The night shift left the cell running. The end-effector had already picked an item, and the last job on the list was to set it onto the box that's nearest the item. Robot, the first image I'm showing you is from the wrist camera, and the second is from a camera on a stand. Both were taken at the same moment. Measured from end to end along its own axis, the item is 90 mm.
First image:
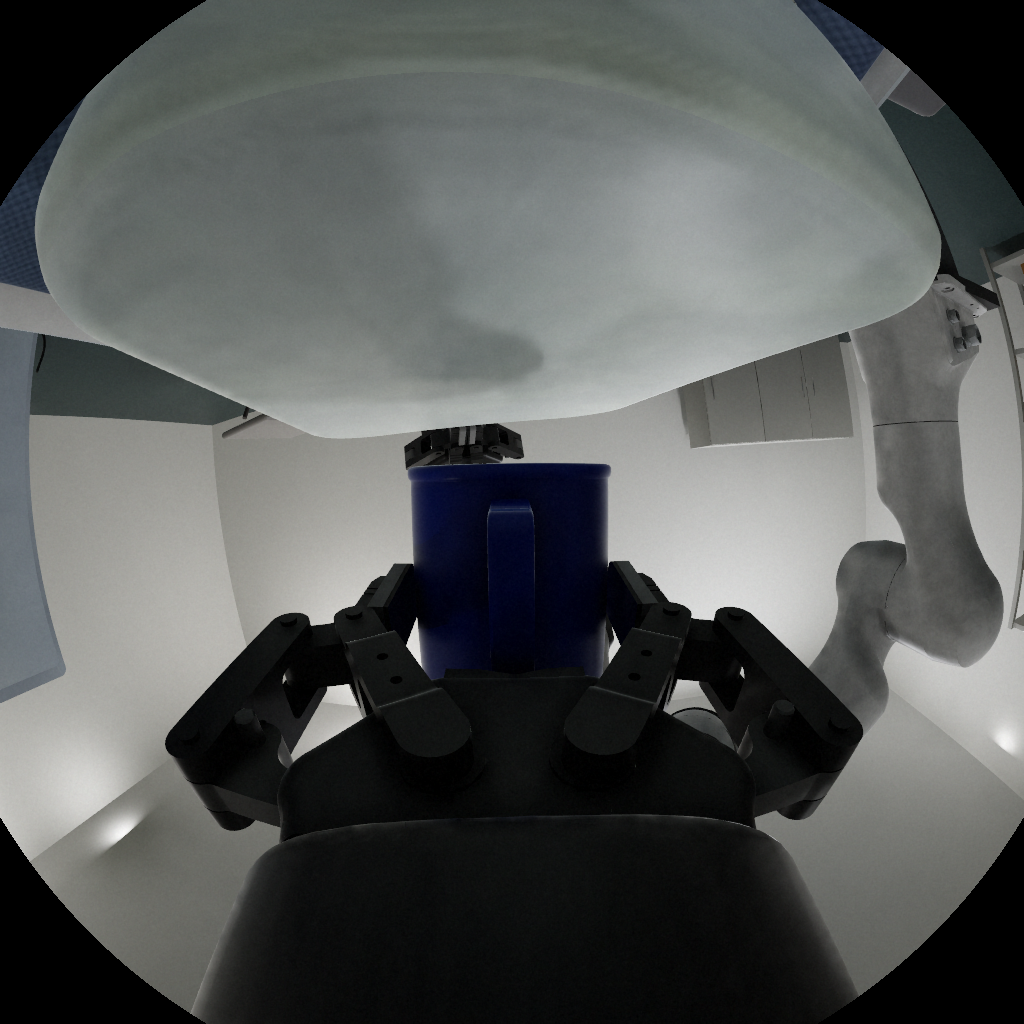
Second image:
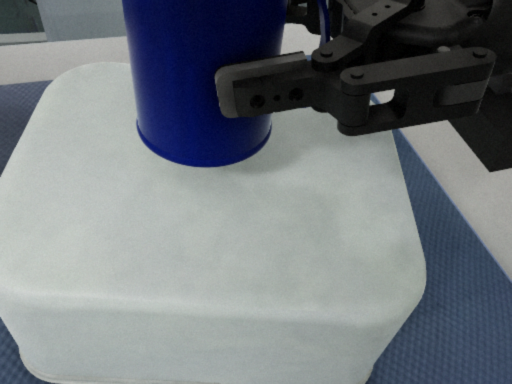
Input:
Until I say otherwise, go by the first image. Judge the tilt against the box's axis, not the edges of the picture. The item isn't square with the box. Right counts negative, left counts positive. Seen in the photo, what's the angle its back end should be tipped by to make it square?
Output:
-5.4°

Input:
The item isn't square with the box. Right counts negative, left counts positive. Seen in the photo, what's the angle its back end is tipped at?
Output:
5.4°

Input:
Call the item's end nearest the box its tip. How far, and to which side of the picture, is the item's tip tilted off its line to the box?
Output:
5.4° to the right

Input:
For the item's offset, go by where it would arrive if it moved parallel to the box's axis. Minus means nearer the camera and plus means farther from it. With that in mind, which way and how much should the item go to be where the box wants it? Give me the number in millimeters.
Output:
-7.4 mm

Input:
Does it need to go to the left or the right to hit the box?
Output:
right
